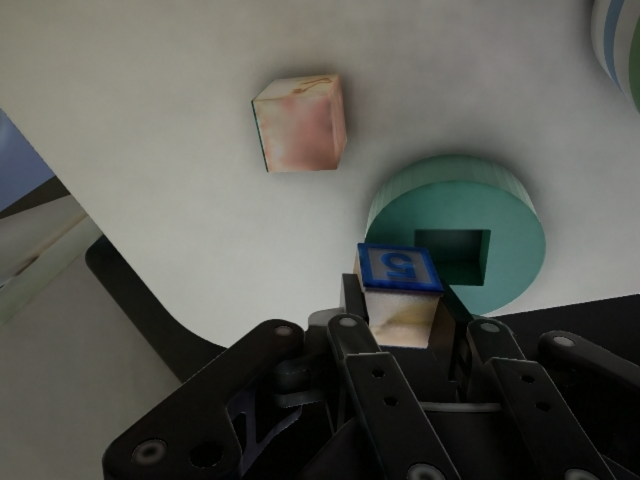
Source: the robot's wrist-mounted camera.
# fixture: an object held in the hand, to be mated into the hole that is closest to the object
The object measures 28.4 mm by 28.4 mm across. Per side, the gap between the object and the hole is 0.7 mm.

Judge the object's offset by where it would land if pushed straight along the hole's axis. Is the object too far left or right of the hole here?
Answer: left
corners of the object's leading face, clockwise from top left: x=357, y=241, x=427, y=247, x=413, y=301, x=348, y=297
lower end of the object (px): x=386, y=273

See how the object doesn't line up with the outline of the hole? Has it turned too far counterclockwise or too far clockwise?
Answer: clockwise

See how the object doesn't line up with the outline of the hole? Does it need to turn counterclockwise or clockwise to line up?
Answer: counterclockwise
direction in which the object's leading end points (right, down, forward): [0.01, -0.52, 0.86]
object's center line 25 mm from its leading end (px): x=395, y=312

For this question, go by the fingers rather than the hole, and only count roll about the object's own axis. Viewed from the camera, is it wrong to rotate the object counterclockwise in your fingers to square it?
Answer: No
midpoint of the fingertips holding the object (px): x=388, y=300

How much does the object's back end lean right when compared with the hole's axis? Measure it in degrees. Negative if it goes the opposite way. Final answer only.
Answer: 11

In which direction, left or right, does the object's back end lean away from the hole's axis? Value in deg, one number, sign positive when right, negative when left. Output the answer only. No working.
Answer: 11
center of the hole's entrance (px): x=449, y=258

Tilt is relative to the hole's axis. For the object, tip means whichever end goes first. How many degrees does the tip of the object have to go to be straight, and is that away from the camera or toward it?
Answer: 3°, toward the camera

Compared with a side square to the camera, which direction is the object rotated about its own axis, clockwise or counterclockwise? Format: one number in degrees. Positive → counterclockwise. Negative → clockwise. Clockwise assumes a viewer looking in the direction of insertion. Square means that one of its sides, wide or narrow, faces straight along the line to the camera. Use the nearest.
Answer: -20
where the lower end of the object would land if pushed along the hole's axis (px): x=387, y=258
